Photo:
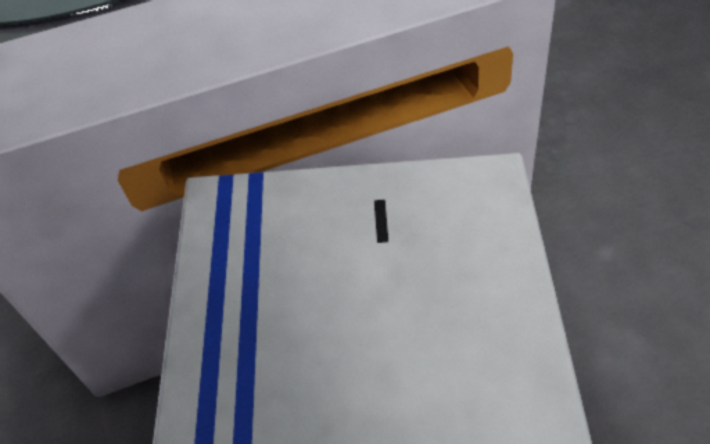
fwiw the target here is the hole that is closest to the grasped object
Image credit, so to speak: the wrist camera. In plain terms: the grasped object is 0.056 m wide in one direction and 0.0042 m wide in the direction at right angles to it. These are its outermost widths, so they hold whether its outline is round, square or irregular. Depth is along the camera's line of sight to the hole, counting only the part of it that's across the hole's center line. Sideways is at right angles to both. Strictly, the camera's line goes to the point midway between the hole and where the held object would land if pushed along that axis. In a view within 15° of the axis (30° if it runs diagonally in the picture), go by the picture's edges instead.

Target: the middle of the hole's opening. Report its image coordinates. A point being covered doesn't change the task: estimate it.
(327, 127)

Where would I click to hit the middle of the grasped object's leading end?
(353, 170)

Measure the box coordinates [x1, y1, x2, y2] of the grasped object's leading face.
[189, 149, 517, 189]

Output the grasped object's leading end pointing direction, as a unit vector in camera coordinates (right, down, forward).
[-0.04, -0.83, 0.55]

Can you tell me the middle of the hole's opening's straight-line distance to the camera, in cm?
11.8 cm

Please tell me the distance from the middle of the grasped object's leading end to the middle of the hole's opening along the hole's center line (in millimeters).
12.3 mm

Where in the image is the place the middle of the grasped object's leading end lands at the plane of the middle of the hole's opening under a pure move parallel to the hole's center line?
(330, 127)

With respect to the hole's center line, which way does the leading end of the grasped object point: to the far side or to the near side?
near side

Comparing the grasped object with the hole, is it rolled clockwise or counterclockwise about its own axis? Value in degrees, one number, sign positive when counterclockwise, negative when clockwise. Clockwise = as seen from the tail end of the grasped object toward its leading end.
-1

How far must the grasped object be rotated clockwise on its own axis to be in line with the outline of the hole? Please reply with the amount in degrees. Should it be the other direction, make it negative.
-1

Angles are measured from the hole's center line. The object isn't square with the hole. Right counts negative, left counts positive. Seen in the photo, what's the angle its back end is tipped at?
19°

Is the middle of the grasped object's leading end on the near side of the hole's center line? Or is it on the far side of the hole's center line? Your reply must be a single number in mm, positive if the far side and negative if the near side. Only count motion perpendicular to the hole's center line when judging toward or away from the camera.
0.2

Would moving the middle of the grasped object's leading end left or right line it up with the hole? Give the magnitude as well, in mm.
left, 0.5 mm

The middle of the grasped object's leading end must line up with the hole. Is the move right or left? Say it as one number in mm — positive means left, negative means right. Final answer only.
0.5
